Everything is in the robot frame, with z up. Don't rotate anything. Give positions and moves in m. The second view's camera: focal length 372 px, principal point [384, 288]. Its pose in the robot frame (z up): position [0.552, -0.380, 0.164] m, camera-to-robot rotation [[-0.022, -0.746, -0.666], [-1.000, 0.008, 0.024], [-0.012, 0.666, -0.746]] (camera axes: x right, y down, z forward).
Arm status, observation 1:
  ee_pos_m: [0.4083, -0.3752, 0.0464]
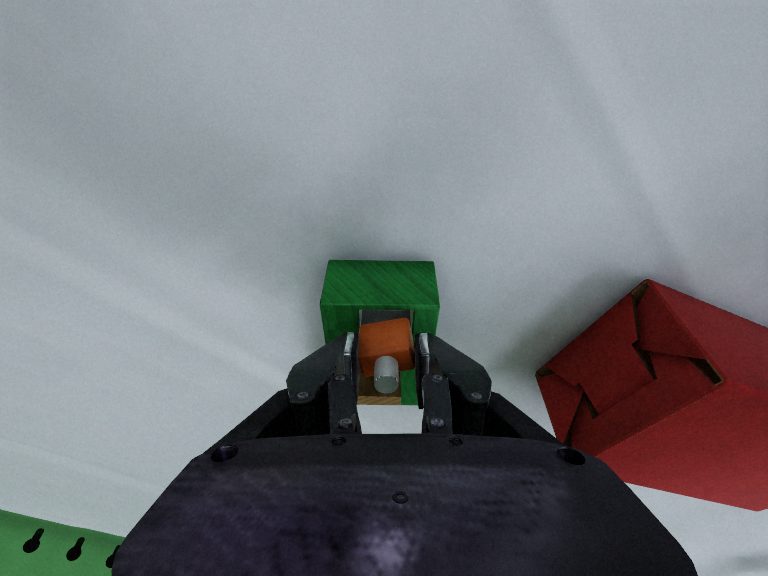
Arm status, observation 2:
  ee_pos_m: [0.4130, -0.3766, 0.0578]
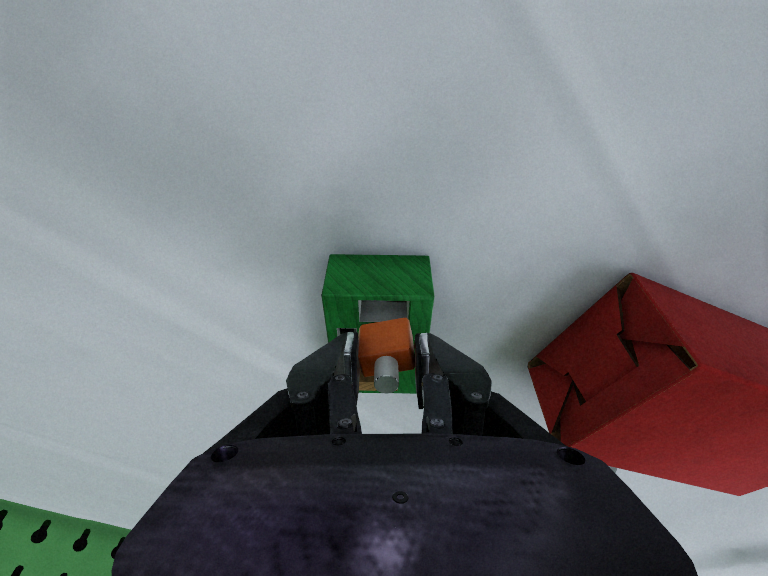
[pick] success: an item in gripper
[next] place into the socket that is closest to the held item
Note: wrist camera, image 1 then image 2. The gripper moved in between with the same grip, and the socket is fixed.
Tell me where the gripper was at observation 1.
[0.4083, -0.3752, 0.0464]
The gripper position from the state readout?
[0.4130, -0.3766, 0.0578]
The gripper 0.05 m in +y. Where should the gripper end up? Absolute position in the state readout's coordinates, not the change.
[0.4130, -0.3266, 0.0578]
